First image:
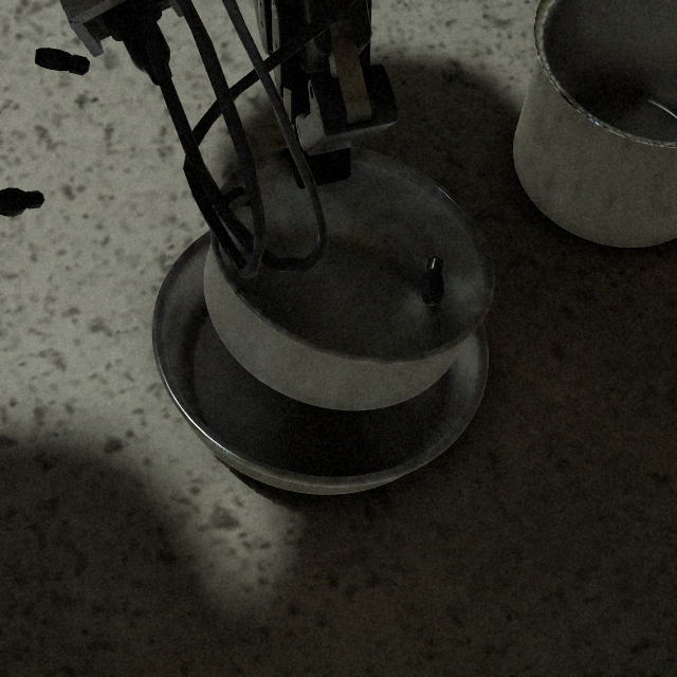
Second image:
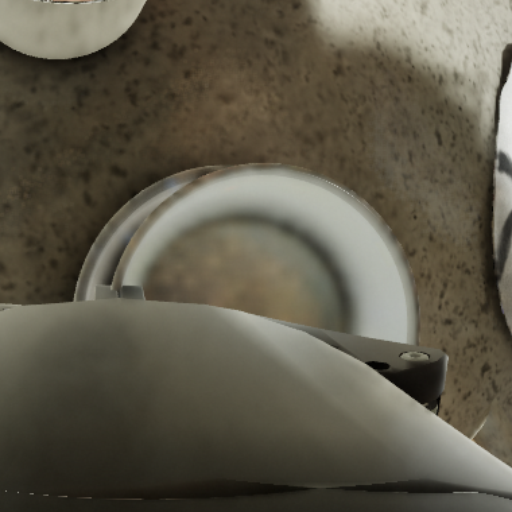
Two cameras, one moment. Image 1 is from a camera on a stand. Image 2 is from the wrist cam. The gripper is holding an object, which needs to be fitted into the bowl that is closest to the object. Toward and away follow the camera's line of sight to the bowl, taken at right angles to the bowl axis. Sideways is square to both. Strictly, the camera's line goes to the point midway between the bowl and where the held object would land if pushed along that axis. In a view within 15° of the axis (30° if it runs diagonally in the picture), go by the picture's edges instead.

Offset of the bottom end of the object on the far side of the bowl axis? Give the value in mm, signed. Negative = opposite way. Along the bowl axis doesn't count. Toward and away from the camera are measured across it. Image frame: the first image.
0.4

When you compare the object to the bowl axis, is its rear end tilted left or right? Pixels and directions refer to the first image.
right

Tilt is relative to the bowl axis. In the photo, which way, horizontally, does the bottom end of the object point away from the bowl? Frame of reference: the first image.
Left

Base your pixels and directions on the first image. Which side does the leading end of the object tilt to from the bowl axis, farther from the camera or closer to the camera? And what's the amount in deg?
8° closer

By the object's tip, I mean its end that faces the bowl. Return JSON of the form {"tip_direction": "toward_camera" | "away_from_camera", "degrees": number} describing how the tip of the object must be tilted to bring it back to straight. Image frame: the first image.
{"tip_direction": "away_from_camera", "degrees": 8}
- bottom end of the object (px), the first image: (326,321)
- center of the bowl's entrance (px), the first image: (322,338)
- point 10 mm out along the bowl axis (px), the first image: (325,324)
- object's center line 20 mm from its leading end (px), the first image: (339,287)
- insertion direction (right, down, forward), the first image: [-0.15, 0.56, 0.81]
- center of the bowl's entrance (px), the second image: (233,321)
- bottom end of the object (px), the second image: (243,325)
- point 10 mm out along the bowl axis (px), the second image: (242,324)
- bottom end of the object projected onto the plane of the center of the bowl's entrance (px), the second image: (232,321)
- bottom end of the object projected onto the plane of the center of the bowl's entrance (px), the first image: (321,338)

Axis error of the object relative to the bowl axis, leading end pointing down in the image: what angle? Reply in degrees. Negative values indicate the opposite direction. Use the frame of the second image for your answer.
5

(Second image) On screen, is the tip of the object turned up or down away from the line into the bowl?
down
